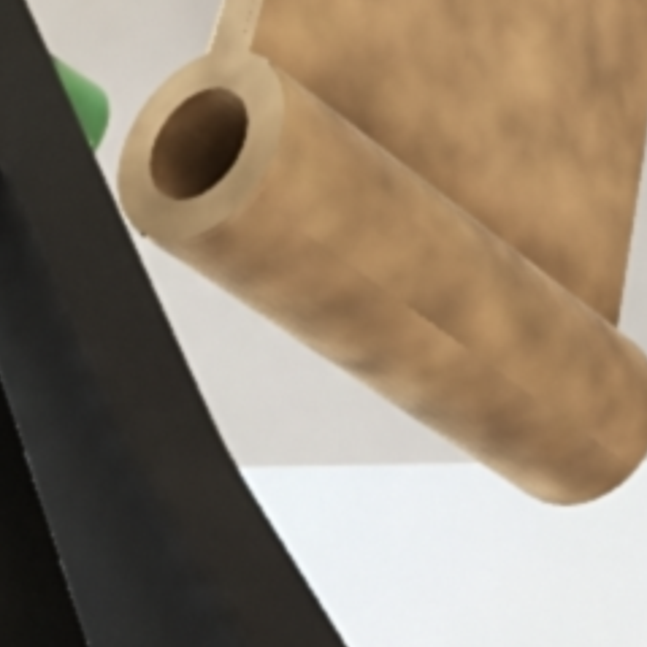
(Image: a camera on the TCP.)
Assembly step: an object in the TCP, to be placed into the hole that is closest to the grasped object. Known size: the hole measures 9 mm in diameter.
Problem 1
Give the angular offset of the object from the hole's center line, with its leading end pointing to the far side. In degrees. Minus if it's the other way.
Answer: -5.2
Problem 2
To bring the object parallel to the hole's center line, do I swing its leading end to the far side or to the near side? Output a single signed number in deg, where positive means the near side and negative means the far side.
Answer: -5.2
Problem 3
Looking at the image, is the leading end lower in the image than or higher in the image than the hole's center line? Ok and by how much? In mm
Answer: 5 mm lower
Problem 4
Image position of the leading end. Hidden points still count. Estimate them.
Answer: [83, 140]
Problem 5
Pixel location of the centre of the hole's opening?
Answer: [198, 143]
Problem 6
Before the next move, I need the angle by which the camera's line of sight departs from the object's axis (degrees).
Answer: 58.0
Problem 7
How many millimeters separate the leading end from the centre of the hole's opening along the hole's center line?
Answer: 9 mm
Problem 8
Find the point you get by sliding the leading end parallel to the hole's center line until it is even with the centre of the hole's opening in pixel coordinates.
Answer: [165, 197]
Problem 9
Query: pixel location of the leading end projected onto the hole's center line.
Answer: [117, 85]
